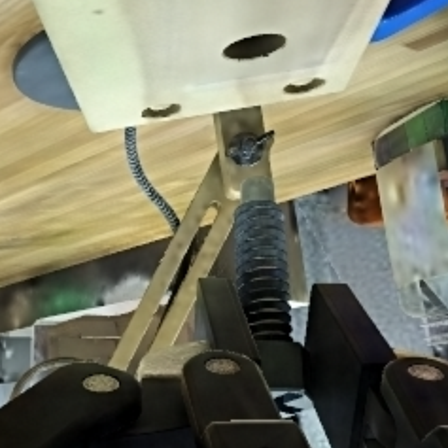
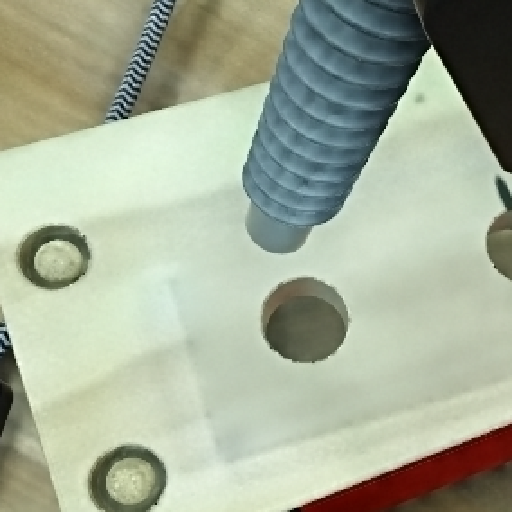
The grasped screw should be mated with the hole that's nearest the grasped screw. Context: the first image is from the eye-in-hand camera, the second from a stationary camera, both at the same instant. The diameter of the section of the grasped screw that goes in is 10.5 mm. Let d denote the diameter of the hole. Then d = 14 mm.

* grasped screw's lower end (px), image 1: (256, 183)
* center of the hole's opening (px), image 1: (254, 47)
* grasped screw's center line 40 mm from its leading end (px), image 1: (266, 350)
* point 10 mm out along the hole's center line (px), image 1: (261, 91)
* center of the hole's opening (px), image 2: (305, 319)
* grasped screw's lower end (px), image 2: (275, 229)
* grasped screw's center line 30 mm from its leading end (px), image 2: (366, 18)
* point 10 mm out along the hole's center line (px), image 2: (305, 302)
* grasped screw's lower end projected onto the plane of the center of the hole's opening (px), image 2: (285, 300)
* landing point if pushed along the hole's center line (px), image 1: (236, 54)
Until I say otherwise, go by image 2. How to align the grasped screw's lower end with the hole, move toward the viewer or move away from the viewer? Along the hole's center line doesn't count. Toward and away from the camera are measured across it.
toward
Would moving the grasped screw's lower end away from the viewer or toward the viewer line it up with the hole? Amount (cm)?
toward, 0.3 cm
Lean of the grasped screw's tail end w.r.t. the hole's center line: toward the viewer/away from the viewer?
away
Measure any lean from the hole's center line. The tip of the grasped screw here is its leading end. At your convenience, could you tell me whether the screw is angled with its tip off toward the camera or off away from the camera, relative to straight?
Toward
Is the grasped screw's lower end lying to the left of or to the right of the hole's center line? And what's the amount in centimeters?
left, 0.3 cm
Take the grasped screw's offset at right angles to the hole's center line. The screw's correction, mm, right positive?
3 mm
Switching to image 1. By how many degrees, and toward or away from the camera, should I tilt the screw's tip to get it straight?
21 degrees, toward the camera.
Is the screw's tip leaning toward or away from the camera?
It's leaning away from the camera.
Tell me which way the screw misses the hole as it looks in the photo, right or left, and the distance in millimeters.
Left, 4 millimeters
